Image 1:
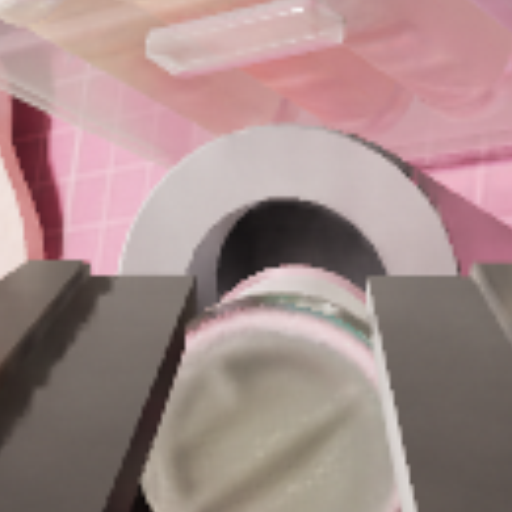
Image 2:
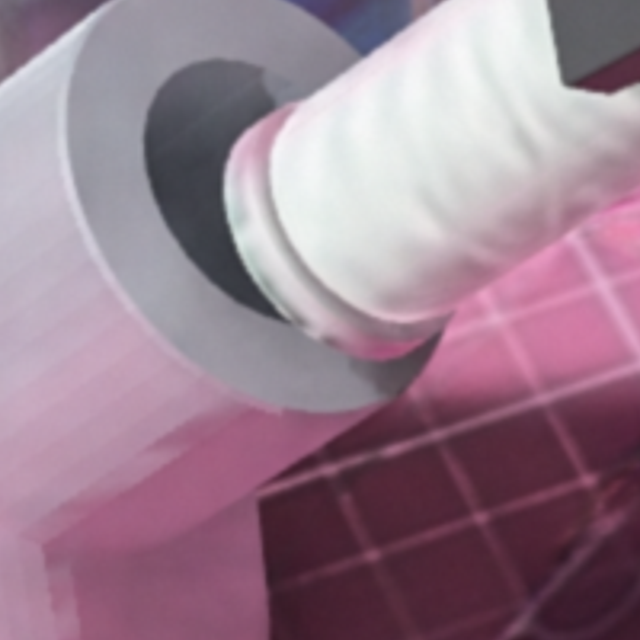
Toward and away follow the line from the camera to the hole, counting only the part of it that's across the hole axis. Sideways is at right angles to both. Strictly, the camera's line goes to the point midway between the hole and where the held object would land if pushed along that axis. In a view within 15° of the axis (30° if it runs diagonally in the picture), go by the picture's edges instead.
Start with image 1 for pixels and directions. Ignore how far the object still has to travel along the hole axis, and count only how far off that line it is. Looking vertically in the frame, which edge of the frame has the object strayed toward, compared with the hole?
The bottom edge
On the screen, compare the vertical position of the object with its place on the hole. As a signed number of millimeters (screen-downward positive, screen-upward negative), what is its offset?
+5.7 mm
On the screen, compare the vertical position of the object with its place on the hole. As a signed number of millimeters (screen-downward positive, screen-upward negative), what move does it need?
-5.7 mm
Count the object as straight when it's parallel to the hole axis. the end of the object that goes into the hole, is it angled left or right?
left
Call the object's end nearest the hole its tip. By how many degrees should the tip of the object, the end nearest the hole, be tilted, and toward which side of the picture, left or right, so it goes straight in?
3° to the right
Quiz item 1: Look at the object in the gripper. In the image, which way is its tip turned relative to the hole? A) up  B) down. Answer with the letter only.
B
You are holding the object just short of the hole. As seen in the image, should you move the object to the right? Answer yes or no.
No
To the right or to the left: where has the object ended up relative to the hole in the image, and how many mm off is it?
To the right, 1.5 mm
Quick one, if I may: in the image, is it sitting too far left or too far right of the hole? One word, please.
right
